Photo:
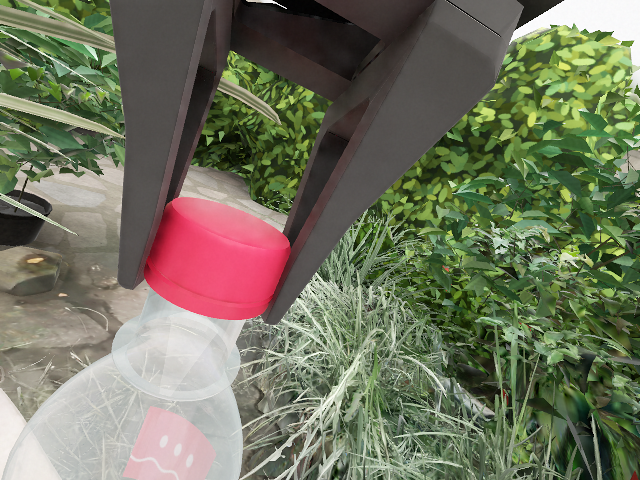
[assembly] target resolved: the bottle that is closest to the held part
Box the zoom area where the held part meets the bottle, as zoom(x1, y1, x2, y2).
zoom(120, 190, 320, 390)
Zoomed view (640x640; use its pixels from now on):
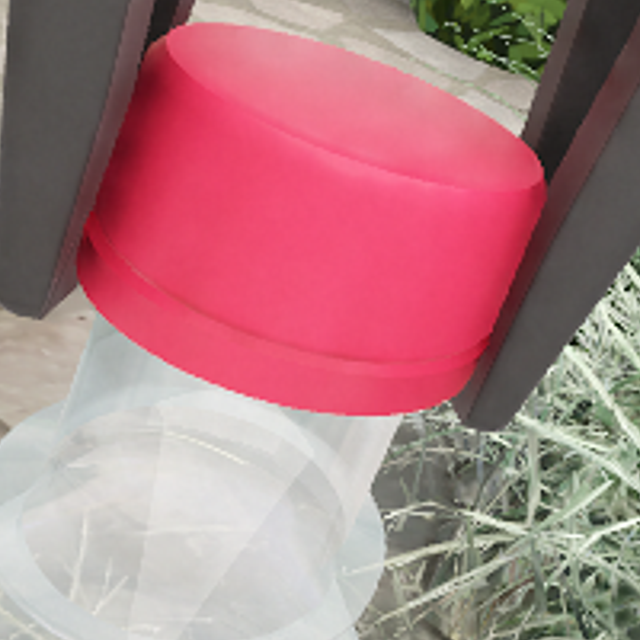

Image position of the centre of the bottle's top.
[260, 353]

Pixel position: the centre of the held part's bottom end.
[287, 300]

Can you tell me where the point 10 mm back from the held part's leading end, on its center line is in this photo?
[330, 190]

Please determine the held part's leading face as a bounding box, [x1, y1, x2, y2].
[73, 206, 474, 417]

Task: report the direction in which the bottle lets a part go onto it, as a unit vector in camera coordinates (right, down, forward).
[-0.42, 0.86, 0.27]

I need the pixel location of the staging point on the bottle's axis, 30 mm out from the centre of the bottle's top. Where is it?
[395, 19]

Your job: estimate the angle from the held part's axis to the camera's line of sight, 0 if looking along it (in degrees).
65

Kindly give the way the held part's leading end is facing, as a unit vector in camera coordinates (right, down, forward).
[-0.40, 0.89, 0.21]

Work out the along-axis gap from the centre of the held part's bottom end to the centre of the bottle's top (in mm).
5

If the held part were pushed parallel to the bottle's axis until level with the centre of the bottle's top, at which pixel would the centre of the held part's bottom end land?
[267, 350]

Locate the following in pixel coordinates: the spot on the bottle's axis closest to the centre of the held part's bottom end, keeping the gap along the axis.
[280, 304]

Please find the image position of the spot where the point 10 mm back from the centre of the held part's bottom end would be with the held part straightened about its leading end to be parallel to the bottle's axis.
[331, 194]

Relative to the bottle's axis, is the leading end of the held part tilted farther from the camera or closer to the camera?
Closer

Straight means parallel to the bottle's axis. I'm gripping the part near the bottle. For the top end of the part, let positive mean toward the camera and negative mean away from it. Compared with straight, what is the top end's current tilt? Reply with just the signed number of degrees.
-4

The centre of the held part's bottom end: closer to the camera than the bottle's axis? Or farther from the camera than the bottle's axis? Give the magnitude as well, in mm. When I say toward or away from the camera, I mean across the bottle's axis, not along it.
1 mm farther

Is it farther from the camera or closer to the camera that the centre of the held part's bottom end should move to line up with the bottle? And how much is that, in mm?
1 mm closer
